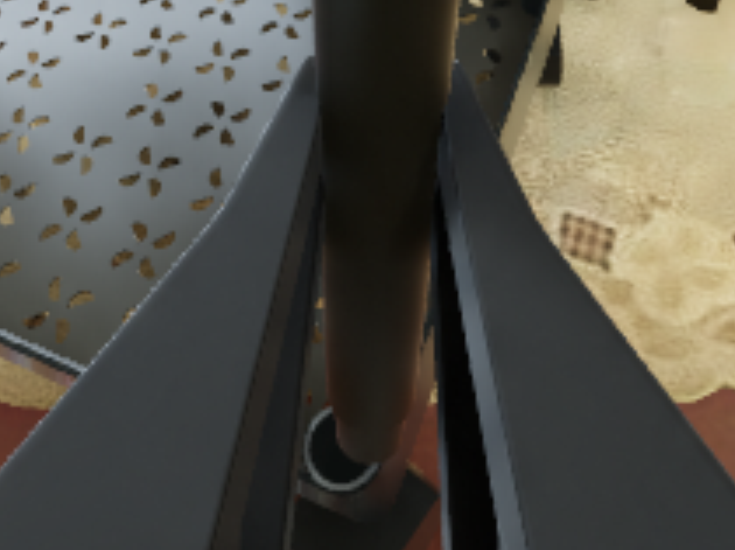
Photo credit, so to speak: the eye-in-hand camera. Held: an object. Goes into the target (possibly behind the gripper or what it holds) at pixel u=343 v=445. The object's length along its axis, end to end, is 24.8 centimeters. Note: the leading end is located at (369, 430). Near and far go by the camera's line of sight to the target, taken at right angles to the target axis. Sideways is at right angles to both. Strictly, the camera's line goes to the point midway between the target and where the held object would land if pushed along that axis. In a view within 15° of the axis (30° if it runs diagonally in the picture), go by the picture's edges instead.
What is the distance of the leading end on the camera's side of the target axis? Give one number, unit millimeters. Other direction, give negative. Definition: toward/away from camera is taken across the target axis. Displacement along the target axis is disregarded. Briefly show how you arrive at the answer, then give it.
Leading end at (369, 430), target at (343, 445)
Gap along the axis ≈ 13.8 mm
Pushed straight in, it lands at (378, 449)
Its miss has a component of 23.2 px toward the camera
Scale that way ≈ 4.9 px/mm
Offset = 23.2 / 4.9 = 4.7 mm
Final answer: 4.7
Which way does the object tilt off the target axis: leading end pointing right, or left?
Left
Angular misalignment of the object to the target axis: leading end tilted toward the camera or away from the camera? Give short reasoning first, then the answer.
Leading end at (369, 430)
50 mm back along its center line: (374, 287)
If it were straight, that would be at (324, 334)
The difference has a component of 16.0 px away from the camera
At about 6.04 px/mm, that's 16.0 / 6.04 = 2.6 mm
Its top leans asin(2.6 / 50) = 3° that way, so its leading end points toward the camera
Final answer: Toward
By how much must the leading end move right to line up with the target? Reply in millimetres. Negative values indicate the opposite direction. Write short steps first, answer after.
Leading end at (369, 430), target at (343, 445)
Gap along the axis ≈ 13.8 mm
Pushed straight in, it lands at (378, 449)
Its miss has a component of 29.9 px right
Scale that way ≈ 4.86 px/mm
Offset = 29.9 / 4.86 = 6.2 mm
Final answer: -6.2
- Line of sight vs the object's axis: 24°
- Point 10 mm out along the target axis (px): (335, 431)
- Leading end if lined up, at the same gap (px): (332, 426)
